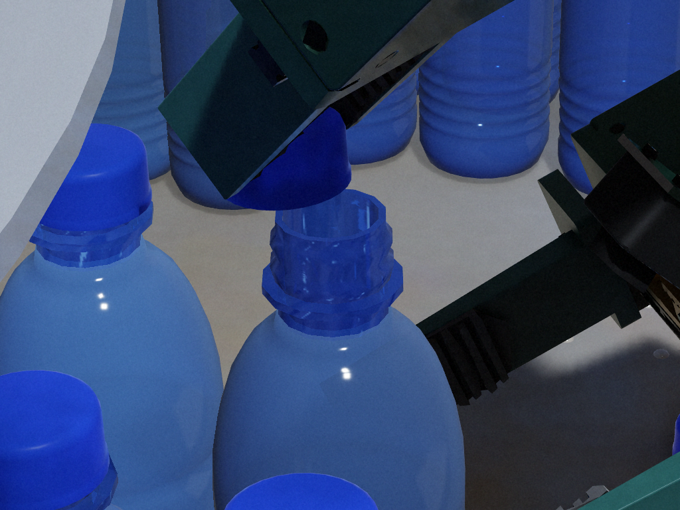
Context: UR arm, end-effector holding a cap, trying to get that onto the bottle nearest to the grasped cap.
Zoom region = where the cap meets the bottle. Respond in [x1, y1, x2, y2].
[180, 40, 480, 340]
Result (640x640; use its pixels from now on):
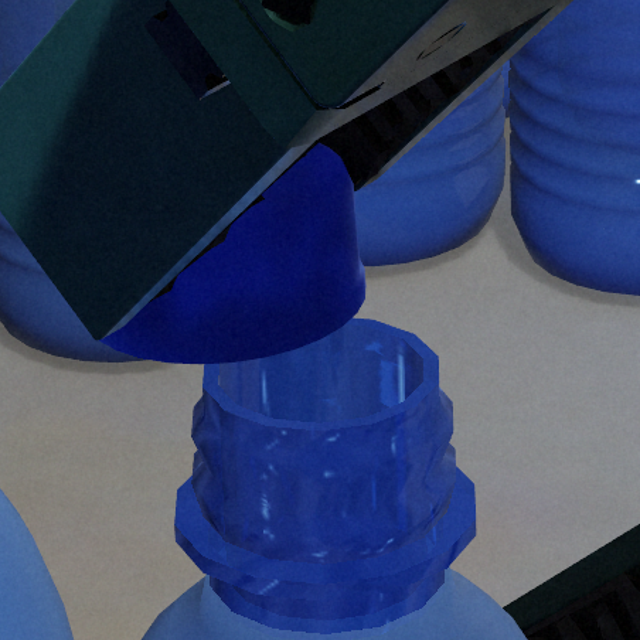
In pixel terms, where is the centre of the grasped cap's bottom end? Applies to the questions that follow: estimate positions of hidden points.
(224, 300)
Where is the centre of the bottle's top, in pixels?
(320, 371)
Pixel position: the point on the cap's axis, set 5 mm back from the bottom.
(220, 256)
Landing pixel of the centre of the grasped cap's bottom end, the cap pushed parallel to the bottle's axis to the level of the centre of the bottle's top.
(226, 325)
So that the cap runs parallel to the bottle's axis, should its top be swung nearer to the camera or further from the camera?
nearer
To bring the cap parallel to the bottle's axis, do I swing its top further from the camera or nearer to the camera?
nearer
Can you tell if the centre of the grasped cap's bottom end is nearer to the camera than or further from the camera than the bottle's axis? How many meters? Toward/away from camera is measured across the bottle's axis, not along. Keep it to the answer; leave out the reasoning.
0.0107 m further
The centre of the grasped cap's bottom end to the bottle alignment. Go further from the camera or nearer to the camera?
nearer
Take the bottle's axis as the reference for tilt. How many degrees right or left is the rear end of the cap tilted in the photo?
3° left.
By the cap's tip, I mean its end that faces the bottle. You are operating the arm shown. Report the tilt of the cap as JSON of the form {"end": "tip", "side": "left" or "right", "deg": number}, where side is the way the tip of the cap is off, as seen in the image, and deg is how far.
{"end": "tip", "side": "right", "deg": 3}
